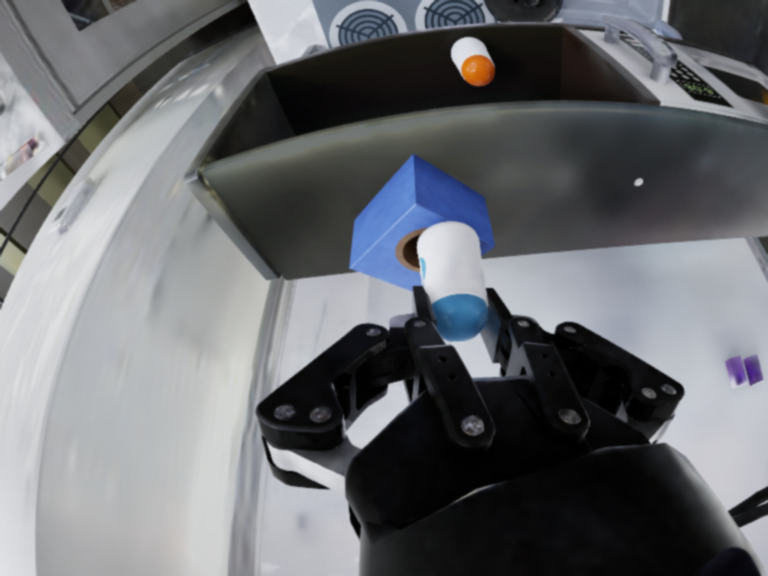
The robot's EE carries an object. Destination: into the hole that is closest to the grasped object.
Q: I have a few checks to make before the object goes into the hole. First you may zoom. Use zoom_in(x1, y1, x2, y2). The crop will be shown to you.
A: zoom_in(330, 170, 560, 400)
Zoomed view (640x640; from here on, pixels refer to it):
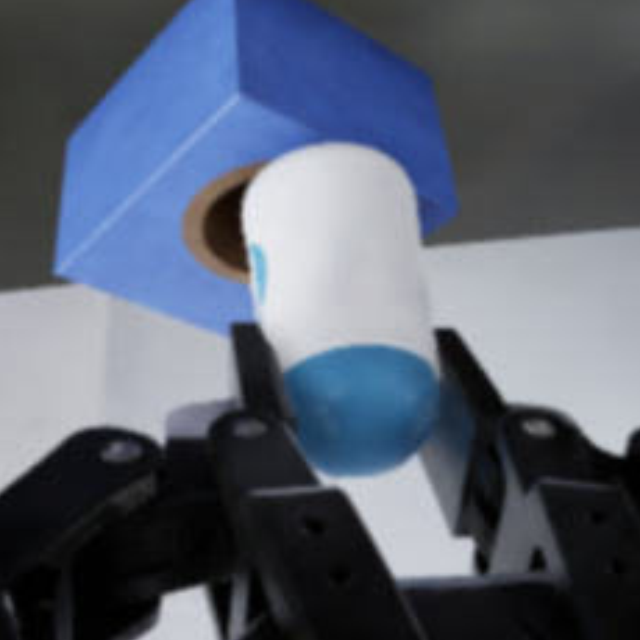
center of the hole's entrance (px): (288, 229)
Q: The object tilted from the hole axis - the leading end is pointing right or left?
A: left
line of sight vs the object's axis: 46°
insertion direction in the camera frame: [0.03, -0.85, 0.52]
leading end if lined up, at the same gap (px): (289, 242)
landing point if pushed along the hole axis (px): (325, 186)
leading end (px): (327, 200)
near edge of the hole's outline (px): (281, 173)
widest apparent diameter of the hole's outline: 172 px
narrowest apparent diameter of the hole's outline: 104 px
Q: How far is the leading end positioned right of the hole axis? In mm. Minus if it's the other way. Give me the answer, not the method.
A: +9
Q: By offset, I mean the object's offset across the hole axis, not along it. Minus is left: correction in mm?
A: -9 mm
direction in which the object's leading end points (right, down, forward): [0.02, -0.80, 0.61]
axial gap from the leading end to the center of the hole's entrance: 4 mm
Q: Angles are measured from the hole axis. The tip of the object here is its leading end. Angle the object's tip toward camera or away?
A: toward
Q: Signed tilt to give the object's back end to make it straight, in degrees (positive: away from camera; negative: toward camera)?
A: +6°
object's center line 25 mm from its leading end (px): (341, 297)
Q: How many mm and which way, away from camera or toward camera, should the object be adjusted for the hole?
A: 13 mm away from the camera.
